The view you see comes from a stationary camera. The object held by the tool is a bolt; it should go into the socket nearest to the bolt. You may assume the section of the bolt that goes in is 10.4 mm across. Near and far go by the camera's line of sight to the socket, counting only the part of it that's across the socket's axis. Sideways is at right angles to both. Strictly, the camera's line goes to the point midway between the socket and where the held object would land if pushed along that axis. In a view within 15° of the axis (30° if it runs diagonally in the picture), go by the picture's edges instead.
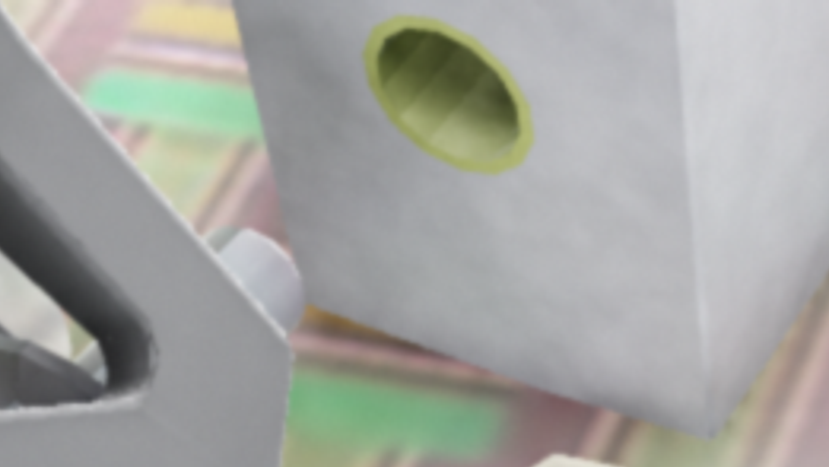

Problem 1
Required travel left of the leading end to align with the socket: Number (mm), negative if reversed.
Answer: -2.5
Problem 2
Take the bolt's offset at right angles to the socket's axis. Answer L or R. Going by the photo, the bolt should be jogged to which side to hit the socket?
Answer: R
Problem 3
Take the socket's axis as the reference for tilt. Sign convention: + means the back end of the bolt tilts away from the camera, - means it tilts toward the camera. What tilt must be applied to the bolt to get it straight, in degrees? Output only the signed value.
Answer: +6.2
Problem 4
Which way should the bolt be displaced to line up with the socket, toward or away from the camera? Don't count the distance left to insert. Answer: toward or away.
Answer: toward
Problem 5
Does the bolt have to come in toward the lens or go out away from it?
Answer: in
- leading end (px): x=260, y=271
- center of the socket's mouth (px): x=447, y=96
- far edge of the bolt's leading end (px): x=235, y=300
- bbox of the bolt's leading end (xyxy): [208, 218, 313, 323]
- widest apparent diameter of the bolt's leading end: 129 px
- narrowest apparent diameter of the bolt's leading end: 76 px
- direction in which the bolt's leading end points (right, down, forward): [0.51, -0.63, 0.59]
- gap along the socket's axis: 21.2 mm
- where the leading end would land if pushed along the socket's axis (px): x=398, y=109
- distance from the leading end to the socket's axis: 6.4 mm
